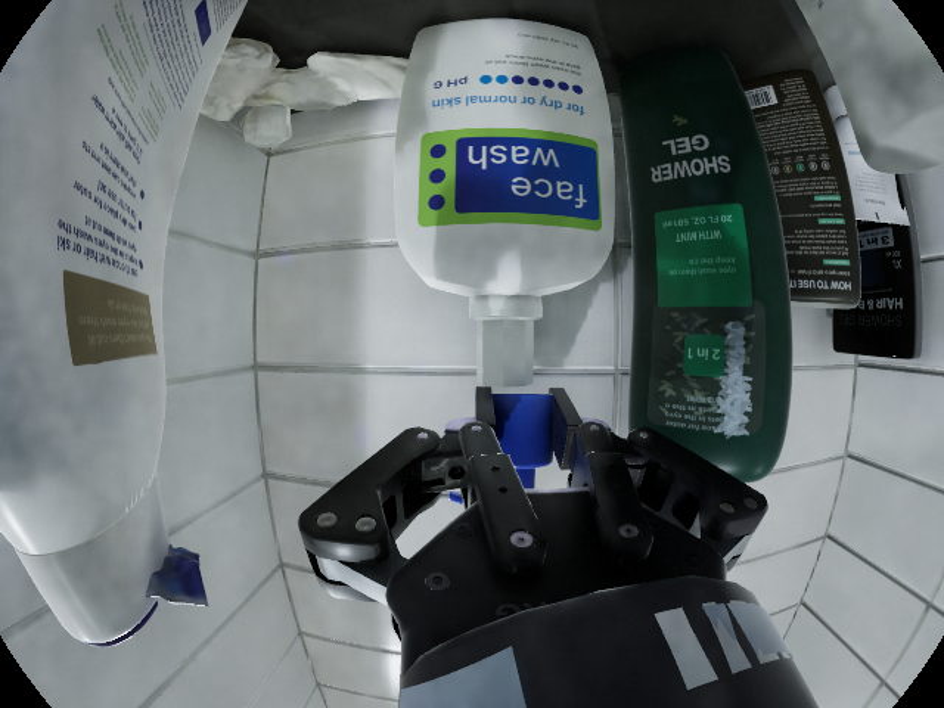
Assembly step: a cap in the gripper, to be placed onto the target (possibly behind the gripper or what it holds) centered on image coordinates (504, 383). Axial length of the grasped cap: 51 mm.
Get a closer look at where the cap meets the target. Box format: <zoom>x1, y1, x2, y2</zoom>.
<zoom>440, 320, 590, 470</zoom>
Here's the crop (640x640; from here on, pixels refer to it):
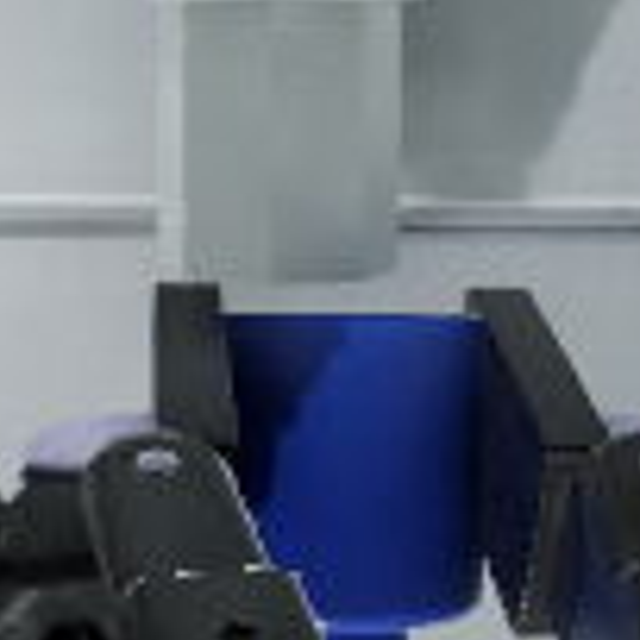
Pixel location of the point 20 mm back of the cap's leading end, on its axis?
(344, 505)
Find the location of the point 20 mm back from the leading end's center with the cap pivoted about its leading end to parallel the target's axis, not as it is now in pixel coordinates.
(343, 499)
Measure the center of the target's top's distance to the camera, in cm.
17.0 cm
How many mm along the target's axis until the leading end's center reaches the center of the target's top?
4.8 mm
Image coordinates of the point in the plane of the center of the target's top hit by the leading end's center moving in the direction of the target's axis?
(348, 271)
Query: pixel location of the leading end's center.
(347, 316)
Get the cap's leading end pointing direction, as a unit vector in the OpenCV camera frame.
[0.02, -0.99, 0.12]
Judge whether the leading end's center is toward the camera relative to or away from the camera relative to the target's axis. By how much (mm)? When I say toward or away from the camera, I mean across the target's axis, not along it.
Hard to tell from this view: probably between 11.0 mm toward and 11.0 mm away. A closer look or another angle would help.
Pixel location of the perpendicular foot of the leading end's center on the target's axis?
(277, 314)
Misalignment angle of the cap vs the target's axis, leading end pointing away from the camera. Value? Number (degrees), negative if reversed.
9.9
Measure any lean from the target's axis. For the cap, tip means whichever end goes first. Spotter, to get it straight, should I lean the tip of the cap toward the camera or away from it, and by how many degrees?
Toward the camera, 9.9°
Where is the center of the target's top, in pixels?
(277, 269)
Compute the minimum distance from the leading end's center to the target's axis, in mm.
7.4
